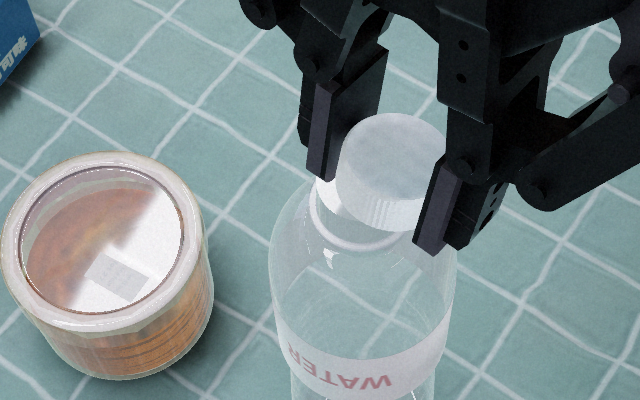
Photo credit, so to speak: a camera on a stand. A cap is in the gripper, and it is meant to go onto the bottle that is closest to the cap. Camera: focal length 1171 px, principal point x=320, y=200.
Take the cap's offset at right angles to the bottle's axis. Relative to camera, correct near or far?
Far
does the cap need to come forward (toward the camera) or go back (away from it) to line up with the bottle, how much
back, 4.6 mm
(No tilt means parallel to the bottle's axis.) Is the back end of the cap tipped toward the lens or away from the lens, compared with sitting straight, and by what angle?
Away from the lens, 8°
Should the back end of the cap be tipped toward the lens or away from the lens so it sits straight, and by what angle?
Toward the lens, 8°
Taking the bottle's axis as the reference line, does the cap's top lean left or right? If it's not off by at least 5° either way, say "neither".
Right
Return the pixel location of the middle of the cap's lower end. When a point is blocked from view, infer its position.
x=390, y=185
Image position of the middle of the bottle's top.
x=362, y=179
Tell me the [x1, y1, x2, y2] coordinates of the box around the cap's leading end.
[334, 142, 446, 232]
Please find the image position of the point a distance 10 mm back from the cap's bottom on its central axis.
x=396, y=163
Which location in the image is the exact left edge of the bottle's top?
x=314, y=178
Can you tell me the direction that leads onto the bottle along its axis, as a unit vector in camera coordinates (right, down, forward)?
[0.03, 0.48, 0.88]
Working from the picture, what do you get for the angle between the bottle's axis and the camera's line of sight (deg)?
29
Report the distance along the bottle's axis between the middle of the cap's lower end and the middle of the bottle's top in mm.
4.8 mm
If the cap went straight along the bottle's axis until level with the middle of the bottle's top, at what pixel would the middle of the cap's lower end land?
x=390, y=194
